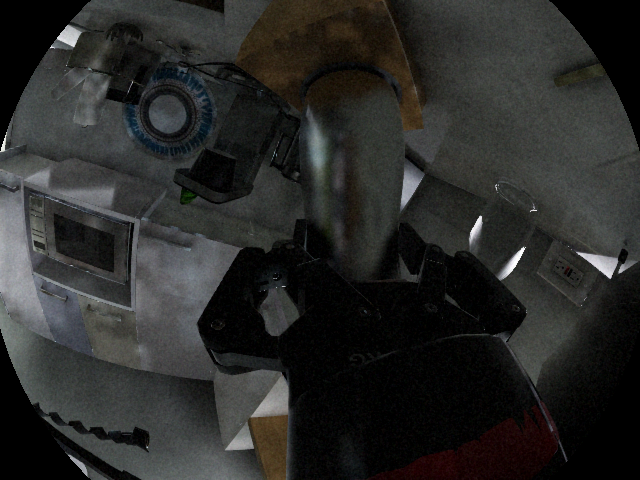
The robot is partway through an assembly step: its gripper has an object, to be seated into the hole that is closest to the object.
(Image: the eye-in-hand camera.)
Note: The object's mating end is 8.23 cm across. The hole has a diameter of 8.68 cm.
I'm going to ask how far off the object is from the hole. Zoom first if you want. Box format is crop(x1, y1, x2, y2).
crop(140, 0, 470, 330)
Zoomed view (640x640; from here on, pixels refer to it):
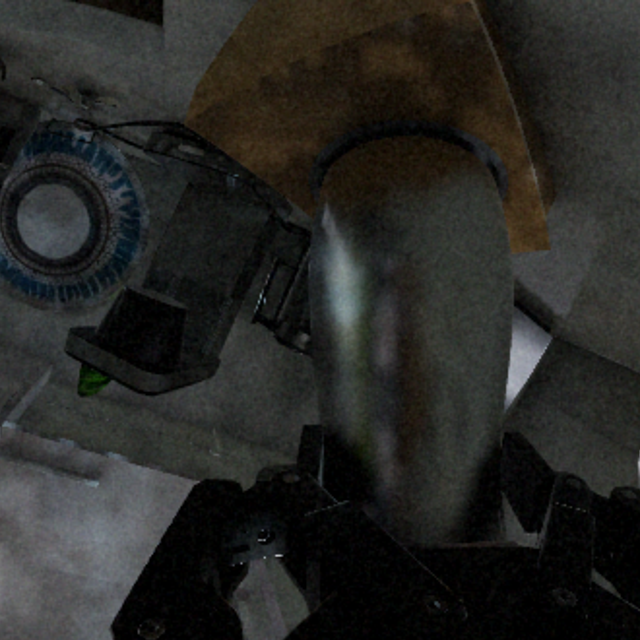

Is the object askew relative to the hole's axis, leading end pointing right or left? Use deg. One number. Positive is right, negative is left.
0

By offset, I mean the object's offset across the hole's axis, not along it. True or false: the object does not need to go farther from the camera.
False

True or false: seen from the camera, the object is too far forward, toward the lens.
True

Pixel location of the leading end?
[409, 188]

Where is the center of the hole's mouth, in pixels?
[408, 187]

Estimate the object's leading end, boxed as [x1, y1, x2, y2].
[325, 133, 492, 230]

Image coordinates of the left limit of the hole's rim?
[319, 191]

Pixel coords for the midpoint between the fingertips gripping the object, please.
[410, 444]

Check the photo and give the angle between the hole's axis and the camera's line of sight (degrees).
53°

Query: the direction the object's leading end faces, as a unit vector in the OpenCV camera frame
[0.03, -1.00, 0.02]

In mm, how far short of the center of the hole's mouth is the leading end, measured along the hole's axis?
6 mm

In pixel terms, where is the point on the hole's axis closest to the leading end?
[408, 196]

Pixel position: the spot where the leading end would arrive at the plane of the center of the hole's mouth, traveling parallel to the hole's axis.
[409, 179]
